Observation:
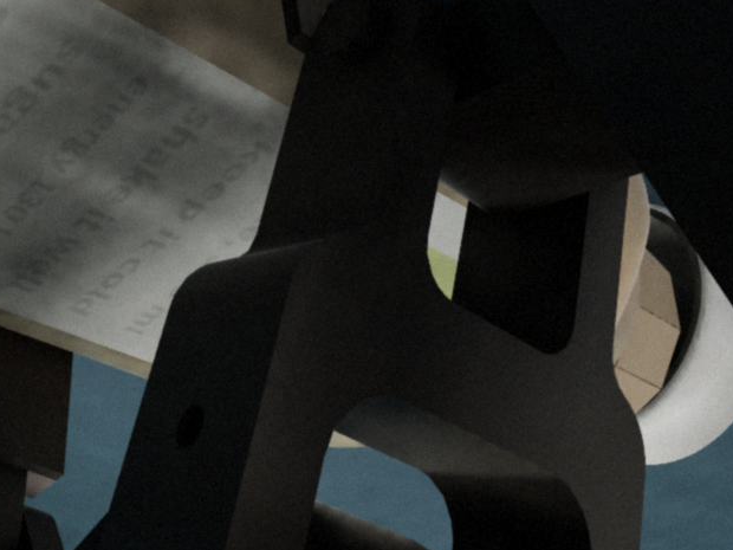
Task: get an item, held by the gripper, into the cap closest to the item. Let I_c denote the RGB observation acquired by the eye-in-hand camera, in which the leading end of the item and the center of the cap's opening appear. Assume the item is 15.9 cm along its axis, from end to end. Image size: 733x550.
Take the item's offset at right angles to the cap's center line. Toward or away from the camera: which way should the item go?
Away from the camera
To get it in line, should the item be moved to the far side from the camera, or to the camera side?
To the far side from the camera, 3.0 mm.
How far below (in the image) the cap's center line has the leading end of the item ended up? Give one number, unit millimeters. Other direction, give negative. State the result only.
4.2
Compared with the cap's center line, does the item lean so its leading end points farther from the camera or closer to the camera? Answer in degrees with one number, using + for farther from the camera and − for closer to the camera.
11
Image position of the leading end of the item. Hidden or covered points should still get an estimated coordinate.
[577, 331]
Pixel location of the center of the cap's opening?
[600, 315]
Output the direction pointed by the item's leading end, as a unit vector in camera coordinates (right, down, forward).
[0.74, 0.41, 0.53]
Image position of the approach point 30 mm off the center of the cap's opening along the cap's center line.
[464, 244]
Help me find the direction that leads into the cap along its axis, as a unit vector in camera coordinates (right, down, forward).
[0.83, 0.44, 0.36]
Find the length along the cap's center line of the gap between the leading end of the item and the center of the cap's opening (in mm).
5.4 mm
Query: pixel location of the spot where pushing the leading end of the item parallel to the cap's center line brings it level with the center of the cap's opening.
[600, 343]
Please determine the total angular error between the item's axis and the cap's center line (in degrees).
11°
